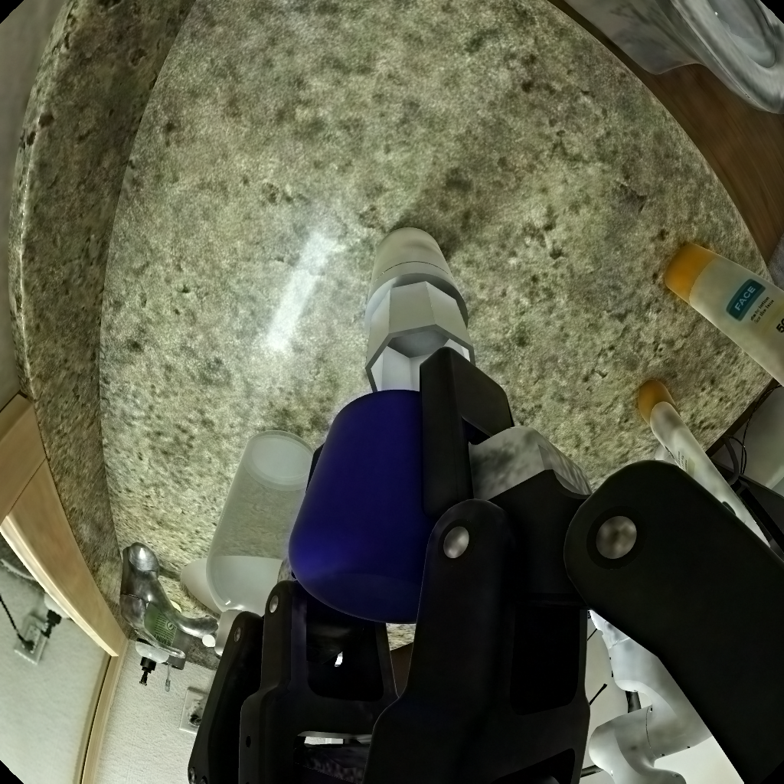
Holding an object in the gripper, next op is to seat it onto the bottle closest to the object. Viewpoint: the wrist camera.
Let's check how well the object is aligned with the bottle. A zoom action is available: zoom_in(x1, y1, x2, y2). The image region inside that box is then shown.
zoom_in(220, 210, 620, 610)
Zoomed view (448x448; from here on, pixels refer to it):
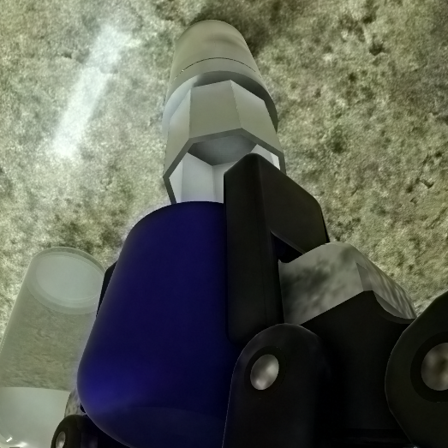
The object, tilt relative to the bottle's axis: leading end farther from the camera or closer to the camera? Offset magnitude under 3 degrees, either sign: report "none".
none
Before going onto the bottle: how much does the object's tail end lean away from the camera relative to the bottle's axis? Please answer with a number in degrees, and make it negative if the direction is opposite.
-1
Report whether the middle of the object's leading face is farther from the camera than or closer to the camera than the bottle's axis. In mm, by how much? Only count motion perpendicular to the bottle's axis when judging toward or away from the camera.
farther, 7.0 mm
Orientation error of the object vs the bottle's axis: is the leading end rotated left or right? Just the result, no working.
right
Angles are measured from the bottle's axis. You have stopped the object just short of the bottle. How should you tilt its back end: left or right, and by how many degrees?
Right, 8°
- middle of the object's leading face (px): (207, 272)
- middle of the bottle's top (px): (227, 186)
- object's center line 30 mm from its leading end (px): (185, 403)
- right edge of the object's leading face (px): (295, 274)
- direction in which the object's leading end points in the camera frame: [0.14, -0.58, 0.80]
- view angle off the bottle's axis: 34 degrees
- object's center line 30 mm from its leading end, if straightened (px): (210, 405)
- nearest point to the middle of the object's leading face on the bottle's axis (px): (234, 245)
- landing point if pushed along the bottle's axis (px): (205, 211)
